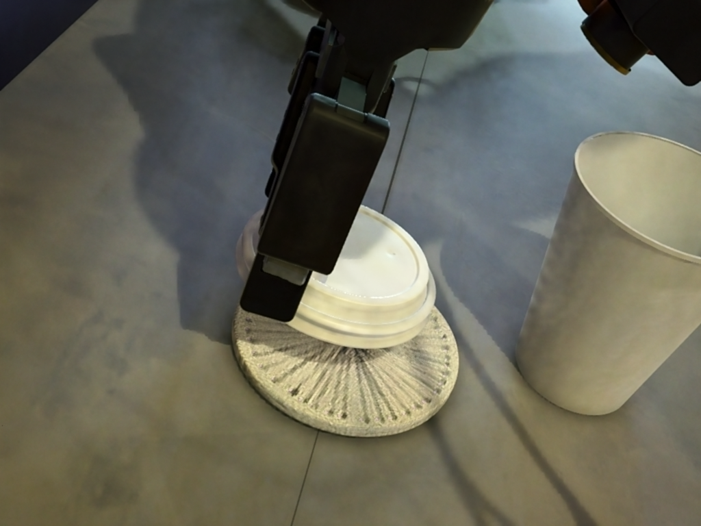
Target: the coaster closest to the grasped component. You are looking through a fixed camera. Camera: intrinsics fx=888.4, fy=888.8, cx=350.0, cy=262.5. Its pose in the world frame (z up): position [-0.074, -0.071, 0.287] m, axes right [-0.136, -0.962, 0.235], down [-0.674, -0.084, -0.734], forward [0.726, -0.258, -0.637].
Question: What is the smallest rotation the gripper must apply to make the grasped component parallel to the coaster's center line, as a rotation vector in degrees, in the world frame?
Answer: [-6, -4, 0]
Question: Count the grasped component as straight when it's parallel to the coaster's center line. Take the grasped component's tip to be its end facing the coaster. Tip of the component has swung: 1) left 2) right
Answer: 1
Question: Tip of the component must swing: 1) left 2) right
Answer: 2
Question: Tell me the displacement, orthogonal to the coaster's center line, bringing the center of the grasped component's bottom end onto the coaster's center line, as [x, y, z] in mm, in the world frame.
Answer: [-12.4, -10.0, 0.0]
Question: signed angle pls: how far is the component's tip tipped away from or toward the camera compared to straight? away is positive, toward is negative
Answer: -6°
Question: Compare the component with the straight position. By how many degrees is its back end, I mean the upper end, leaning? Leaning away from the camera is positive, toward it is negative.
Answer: +6°
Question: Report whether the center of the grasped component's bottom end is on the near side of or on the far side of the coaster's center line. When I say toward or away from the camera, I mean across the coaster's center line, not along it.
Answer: Far side
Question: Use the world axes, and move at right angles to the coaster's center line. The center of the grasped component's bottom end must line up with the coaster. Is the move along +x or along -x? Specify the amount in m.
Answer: -x, 0.012 m
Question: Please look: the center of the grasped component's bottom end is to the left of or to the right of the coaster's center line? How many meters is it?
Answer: Left, 0.014 m
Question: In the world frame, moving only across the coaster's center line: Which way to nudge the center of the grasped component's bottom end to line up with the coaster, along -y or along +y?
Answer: -y
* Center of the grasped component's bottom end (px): [335, 276]
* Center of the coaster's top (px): [348, 333]
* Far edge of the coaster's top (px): [370, 263]
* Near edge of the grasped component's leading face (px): [314, 337]
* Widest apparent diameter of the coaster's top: 233 px
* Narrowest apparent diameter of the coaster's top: 162 px
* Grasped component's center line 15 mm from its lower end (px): [346, 249]
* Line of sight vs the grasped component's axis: 55°
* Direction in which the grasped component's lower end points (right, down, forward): [-0.33, 0.77, 0.55]
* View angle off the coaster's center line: 46°
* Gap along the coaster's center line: 0.023 m
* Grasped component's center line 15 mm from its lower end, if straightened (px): [343, 251]
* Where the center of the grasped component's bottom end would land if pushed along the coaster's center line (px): [324, 312]
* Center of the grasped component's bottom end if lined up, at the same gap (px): [361, 297]
